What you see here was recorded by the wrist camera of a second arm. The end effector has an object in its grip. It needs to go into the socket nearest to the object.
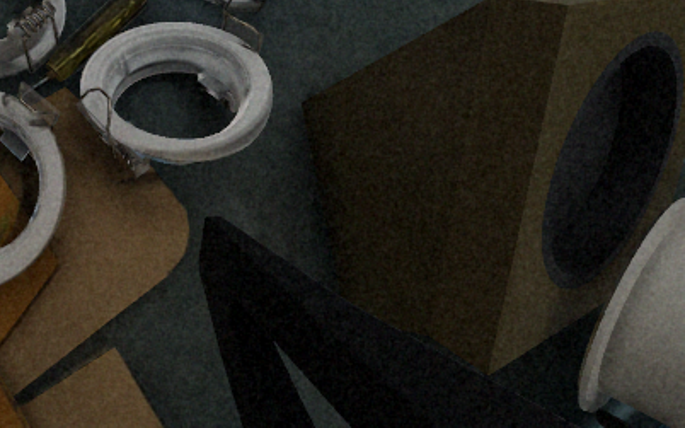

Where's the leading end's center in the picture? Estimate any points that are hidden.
[631, 302]
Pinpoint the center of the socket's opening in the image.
[617, 164]
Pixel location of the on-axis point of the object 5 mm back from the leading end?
[658, 316]
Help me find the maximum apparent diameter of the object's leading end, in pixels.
232 px
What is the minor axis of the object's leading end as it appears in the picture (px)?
47 px
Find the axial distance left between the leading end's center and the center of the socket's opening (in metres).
0.0066 m
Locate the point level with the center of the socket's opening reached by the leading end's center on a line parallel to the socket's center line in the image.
[597, 286]
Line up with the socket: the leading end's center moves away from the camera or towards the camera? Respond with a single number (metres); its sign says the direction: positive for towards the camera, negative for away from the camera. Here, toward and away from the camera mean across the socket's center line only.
+0.0220
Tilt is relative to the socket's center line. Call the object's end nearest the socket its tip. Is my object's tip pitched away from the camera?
No.
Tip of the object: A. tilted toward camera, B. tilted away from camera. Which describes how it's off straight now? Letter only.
A
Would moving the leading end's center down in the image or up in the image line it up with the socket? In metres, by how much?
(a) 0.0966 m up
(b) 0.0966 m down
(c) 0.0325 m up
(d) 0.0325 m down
c
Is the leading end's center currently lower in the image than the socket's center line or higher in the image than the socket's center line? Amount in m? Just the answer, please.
Lower, 0.0325 m
